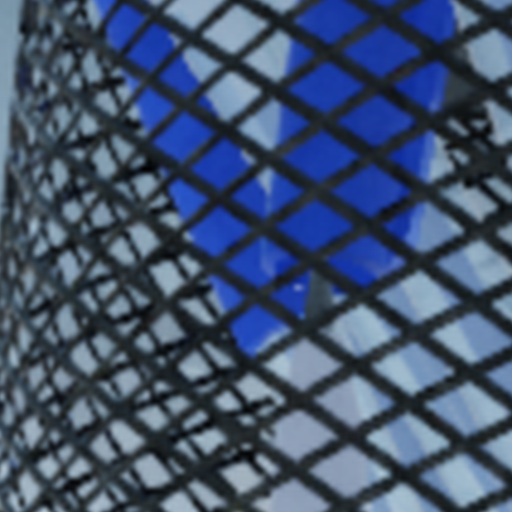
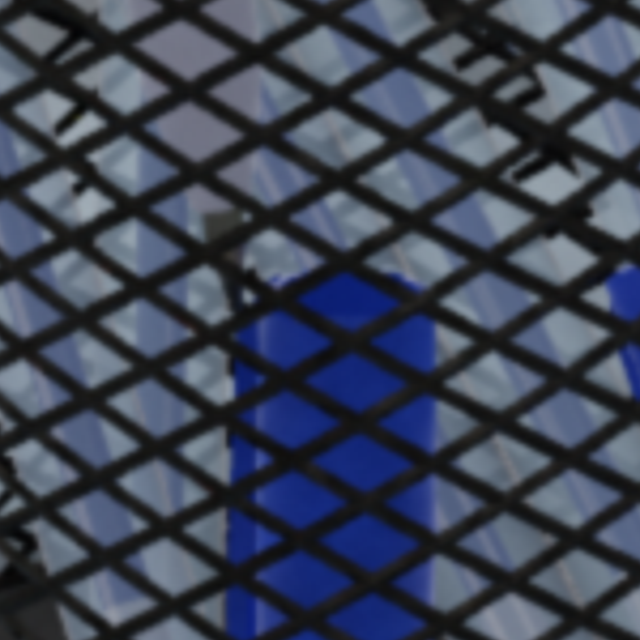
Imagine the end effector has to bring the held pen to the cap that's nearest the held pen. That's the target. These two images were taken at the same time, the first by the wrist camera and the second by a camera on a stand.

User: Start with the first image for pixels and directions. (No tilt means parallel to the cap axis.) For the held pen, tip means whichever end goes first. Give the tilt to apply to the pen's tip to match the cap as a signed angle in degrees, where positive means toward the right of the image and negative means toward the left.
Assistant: +7.6°
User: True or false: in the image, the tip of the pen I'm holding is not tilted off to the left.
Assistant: False
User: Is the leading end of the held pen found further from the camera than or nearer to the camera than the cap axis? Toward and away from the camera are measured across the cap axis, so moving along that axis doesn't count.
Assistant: Nearer
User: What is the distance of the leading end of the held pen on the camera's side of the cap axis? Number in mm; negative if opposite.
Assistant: 9
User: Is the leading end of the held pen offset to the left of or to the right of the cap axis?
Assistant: Left
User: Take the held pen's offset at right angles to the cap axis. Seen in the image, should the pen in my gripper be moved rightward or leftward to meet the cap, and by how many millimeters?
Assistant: Rightward, 1 mm
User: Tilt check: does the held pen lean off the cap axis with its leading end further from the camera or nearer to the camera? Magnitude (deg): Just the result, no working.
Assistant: Further, 3.6 deg
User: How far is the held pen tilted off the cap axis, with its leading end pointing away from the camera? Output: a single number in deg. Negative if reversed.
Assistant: 3.6
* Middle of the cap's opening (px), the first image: (326, 274)
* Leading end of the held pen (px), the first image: (319, 250)
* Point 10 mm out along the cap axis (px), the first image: (307, 416)
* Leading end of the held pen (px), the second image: (236, 310)
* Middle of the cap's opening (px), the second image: (348, 294)
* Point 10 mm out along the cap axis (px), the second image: (348, 116)
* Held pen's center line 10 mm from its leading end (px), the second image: (209, 129)
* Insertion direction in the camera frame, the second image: [0.03, 0.95, 0.32]
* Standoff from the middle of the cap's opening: 2 mm
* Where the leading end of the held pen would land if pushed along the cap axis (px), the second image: (236, 341)
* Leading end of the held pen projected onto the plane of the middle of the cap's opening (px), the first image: (323, 224)
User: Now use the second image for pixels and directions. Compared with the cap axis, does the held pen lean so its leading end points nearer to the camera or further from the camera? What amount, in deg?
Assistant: Nearer, 2.5 deg
